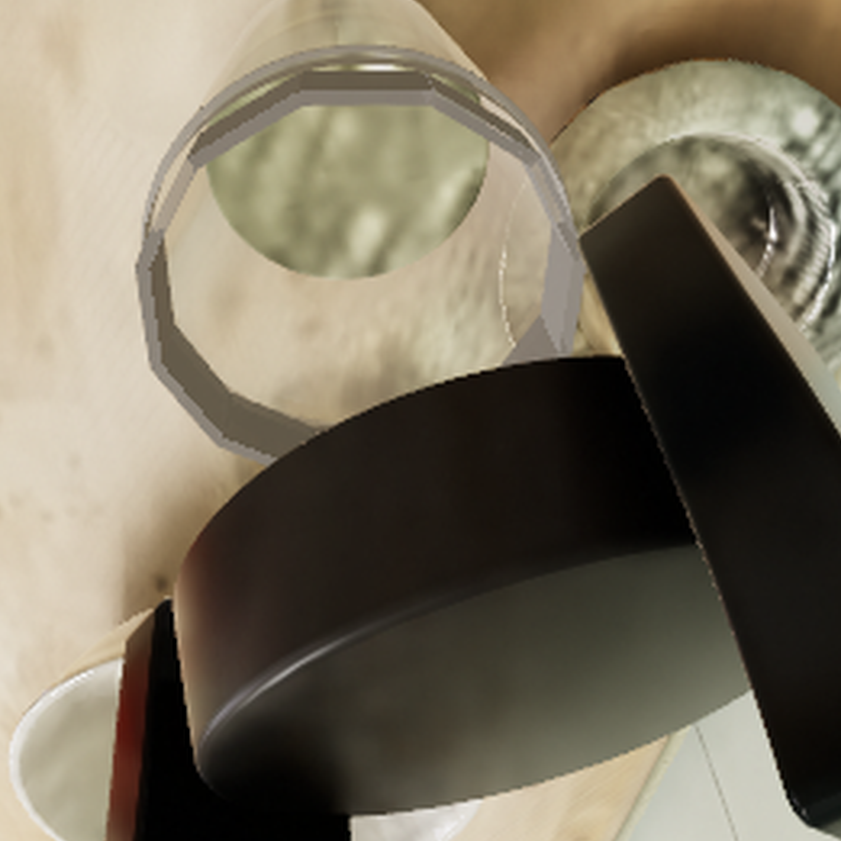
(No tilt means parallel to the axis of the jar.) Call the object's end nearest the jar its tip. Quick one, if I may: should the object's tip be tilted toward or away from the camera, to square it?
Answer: Away
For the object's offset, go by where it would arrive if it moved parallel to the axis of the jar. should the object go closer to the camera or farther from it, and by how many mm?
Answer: closer to the camera, 11.9 mm
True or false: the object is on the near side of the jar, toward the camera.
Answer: False
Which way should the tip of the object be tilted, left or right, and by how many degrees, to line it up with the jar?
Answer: Right, 4 degrees
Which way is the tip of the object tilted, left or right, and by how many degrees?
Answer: Left, 4 degrees
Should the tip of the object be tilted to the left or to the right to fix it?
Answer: The tip should be tilted to the right.
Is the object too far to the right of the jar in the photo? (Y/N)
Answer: Y
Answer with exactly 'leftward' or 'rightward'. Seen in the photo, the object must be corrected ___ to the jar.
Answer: leftward
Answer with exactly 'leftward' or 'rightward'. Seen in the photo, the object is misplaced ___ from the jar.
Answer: rightward
